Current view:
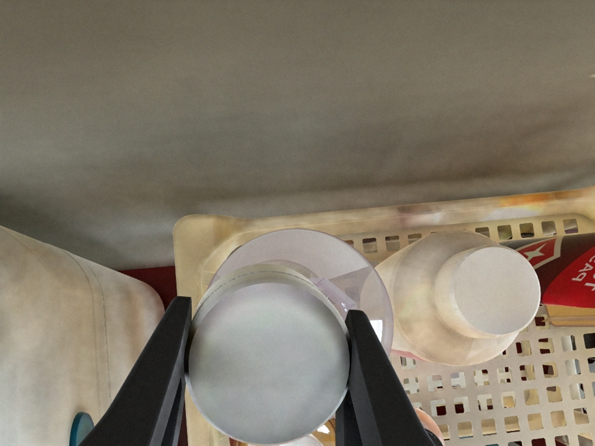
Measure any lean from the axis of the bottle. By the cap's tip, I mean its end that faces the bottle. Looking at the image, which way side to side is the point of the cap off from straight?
Left
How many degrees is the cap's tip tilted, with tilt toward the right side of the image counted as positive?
-1.9°
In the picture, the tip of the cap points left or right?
left
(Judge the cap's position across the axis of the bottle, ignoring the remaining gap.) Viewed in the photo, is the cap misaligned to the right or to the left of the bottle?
Left
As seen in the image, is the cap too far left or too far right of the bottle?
Too far left
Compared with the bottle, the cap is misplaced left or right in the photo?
Left
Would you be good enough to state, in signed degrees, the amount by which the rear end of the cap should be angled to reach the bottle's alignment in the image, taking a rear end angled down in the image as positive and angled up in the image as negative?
-9.7°
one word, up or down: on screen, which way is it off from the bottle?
down
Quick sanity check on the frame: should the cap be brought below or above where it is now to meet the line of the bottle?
Above
